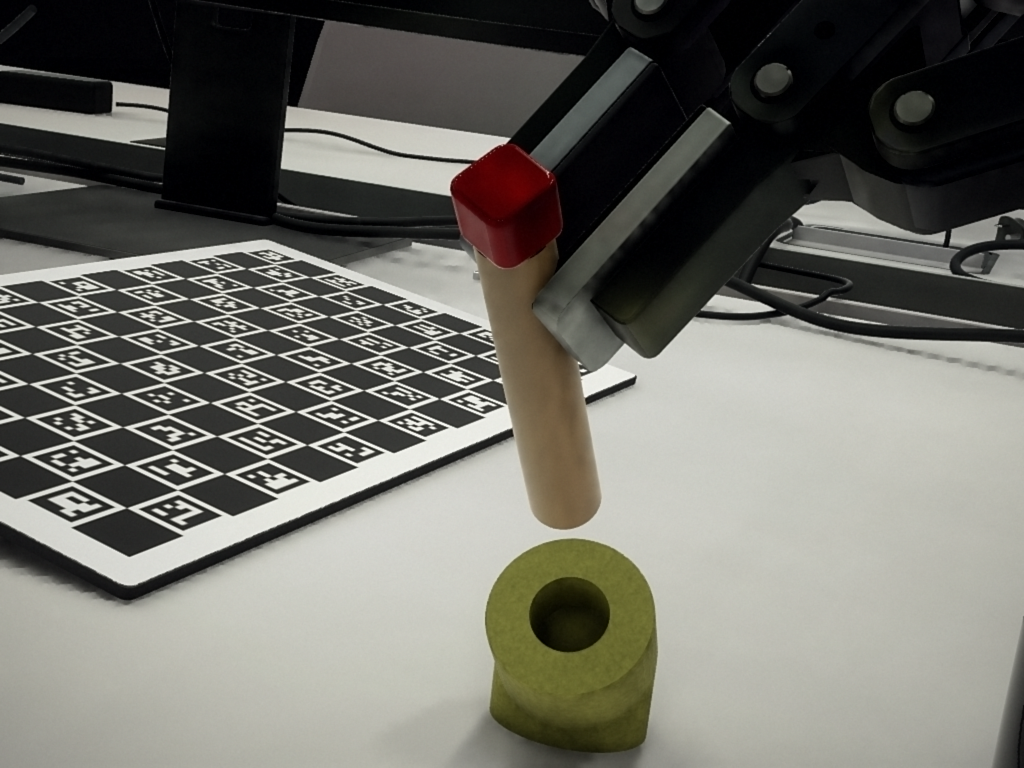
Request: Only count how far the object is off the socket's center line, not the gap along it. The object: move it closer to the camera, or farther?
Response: Closer
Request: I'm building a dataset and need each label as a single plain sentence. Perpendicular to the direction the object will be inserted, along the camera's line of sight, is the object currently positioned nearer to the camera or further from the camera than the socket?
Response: It is positioned further from the camera.
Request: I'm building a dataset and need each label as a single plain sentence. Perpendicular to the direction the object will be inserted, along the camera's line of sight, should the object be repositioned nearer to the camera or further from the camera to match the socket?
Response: It should be repositioned nearer to the camera.
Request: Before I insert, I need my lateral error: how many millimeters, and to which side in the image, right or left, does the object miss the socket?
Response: 3 mm, right
